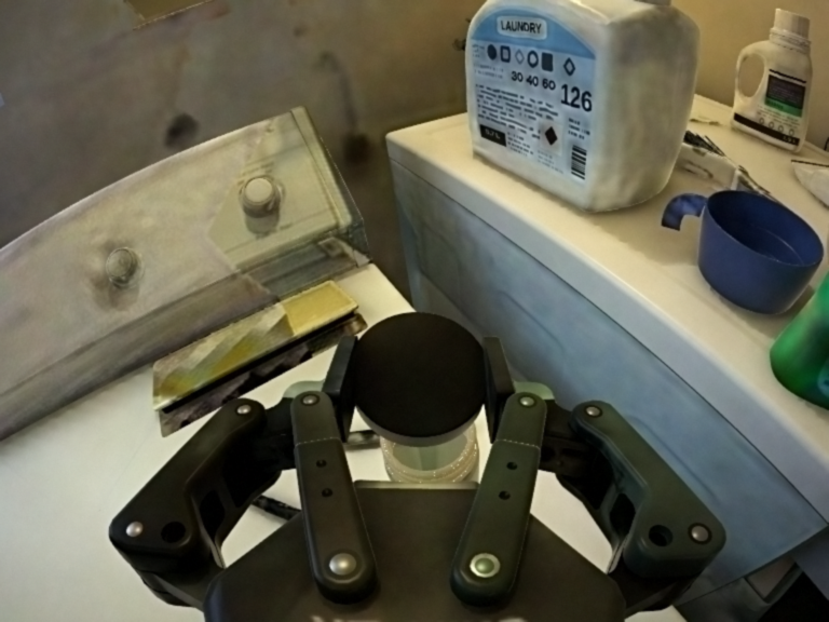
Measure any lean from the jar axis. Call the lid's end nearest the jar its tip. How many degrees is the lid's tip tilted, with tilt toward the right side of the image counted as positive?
-5.2°

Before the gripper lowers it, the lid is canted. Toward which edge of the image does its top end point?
Right

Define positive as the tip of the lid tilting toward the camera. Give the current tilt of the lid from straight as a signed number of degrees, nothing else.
-13.6

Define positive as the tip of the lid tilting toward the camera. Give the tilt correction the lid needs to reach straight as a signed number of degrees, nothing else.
13.6

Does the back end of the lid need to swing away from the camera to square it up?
Yes
